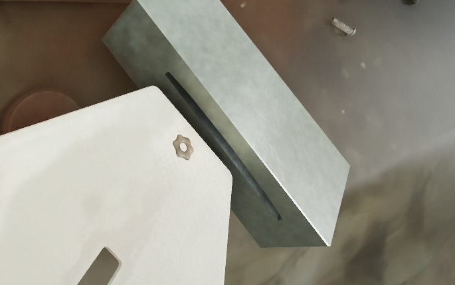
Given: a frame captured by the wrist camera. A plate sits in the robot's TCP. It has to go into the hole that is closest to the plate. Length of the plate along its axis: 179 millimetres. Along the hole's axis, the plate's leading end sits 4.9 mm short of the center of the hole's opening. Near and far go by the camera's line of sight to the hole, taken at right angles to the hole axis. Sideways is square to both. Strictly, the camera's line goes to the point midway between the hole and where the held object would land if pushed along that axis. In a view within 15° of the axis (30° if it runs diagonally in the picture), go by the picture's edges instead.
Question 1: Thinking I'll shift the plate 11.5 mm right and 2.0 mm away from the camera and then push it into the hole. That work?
Not yet. Swing the plate's rear end 7° left, pivoting on its leading end. Then make that move, and slide it straight in.
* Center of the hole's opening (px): x=224, y=144
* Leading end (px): x=192, y=126
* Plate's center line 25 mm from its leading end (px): x=156, y=183
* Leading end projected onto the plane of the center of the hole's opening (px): x=199, y=118
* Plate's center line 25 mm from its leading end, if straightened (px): x=146, y=177
